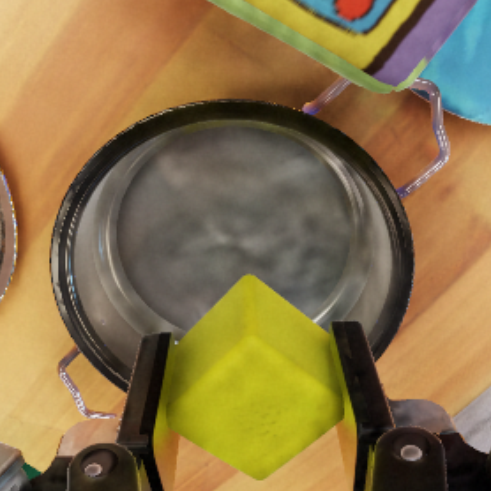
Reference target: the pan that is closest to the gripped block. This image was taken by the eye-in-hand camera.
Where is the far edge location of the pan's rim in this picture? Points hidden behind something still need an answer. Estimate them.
(233, 420)

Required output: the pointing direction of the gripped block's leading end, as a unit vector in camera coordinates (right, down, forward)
[0.01, -0.36, 0.93]

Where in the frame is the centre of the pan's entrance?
(231, 287)

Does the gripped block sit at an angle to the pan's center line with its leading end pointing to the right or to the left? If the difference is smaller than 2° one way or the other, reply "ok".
ok

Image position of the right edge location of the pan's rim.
(407, 284)

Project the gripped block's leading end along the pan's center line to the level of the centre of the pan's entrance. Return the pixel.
(252, 306)

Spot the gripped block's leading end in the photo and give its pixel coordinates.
(253, 342)

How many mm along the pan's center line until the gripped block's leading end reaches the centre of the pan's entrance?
17.0 mm

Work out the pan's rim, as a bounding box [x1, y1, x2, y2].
[55, 107, 407, 420]

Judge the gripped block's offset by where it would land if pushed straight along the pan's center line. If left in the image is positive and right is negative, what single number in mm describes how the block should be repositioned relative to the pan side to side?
+5.6 mm

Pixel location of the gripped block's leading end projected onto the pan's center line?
(230, 321)

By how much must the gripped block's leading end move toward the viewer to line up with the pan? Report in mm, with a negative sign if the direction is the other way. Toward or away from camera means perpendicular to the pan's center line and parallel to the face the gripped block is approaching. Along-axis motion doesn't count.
+6.1

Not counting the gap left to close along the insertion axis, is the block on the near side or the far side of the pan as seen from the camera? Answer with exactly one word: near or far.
far

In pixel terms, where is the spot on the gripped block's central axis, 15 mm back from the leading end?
(254, 379)

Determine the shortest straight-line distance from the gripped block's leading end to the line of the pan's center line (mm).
8.3
